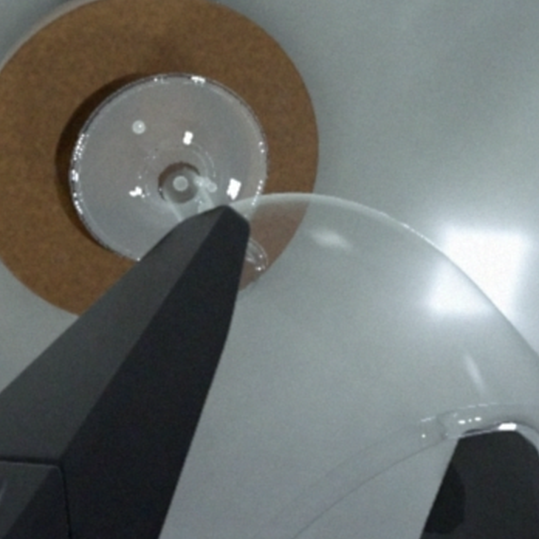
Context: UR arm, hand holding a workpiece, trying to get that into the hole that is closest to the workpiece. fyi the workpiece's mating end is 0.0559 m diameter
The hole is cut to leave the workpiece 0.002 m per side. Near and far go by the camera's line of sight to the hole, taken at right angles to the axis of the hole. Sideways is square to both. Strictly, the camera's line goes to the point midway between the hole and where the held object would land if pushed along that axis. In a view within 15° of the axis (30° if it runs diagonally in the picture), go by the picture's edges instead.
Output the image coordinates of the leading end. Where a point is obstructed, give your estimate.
(172,170)

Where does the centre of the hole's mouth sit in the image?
(155,167)

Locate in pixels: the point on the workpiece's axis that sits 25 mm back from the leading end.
(189,202)

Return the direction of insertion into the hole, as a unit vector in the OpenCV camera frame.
[-0.25, -0.22, 0.94]

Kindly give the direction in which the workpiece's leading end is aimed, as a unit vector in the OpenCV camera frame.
[-0.26, -0.22, 0.94]

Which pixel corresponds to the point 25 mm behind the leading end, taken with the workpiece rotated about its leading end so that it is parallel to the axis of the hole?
(189,202)

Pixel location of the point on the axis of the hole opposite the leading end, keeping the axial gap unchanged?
(164,185)

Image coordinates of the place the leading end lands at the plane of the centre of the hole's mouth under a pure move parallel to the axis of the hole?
(163,153)

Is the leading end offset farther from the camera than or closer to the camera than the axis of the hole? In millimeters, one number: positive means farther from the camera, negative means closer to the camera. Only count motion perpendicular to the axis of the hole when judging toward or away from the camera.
-3

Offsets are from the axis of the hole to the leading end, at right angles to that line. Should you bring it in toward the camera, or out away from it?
Out away from it

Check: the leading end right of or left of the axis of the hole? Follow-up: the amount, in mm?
4 mm right
